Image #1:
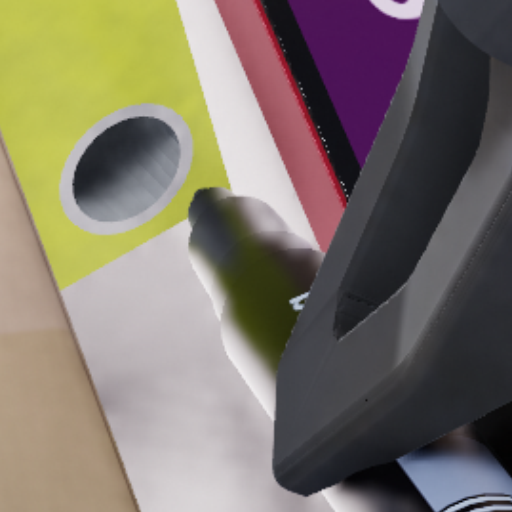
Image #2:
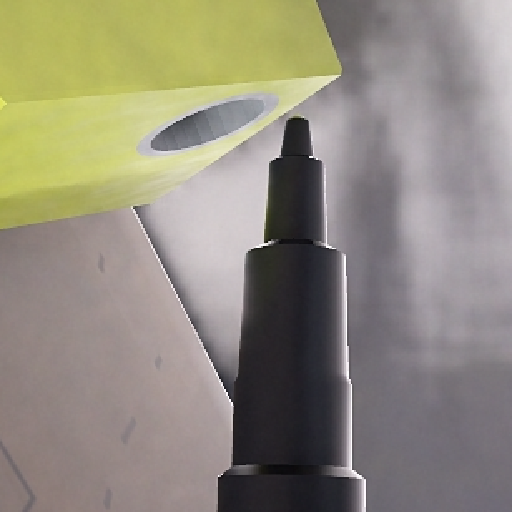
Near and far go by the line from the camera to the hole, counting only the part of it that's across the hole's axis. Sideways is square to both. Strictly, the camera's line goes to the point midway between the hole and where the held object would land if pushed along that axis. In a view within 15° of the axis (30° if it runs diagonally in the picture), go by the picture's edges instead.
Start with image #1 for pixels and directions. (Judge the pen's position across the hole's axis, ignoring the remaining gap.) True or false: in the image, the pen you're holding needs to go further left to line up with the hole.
True
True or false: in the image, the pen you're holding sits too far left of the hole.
False
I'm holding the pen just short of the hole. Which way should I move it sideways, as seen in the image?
Left.
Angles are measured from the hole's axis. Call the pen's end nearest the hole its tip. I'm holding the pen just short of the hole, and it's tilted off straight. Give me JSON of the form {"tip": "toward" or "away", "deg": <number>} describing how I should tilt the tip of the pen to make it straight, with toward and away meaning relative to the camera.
{"tip": "toward", "deg": 22}
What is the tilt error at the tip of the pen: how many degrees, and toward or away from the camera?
22° away from the camera
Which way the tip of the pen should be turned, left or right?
It should be turned to the left.
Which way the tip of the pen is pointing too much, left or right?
It points too much to the right.
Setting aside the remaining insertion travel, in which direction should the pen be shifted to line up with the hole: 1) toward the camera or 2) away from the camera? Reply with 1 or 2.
1
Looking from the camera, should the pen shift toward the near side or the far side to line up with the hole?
Near side
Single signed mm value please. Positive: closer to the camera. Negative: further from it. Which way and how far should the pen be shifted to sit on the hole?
8.1
